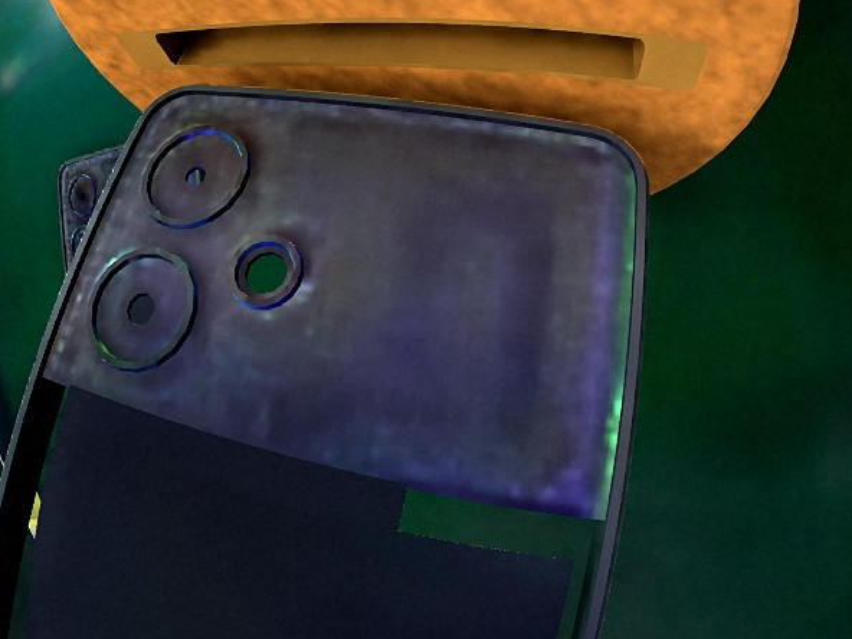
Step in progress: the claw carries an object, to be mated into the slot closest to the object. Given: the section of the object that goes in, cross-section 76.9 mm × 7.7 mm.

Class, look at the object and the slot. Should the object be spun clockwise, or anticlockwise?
anticlockwise
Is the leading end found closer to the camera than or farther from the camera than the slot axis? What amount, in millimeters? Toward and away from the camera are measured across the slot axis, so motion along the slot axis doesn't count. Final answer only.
farther, 4.2 mm
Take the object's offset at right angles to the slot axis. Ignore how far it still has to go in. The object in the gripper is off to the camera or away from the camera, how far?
Away from the camera, 4.2 mm.
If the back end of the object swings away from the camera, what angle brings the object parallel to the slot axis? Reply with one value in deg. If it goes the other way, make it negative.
0
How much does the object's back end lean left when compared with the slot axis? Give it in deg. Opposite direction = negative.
1
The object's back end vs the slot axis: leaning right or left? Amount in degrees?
left, 1°
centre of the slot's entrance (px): [372, 43]
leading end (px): [381, 107]
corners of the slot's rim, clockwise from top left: [152, 34], [647, 39], [637, 80], [174, 65]
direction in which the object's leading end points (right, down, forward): [0.21, -0.90, 0.38]
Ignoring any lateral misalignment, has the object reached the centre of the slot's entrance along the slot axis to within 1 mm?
no
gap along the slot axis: 8.0 mm
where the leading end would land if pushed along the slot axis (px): [393, 68]
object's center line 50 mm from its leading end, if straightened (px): [290, 459]
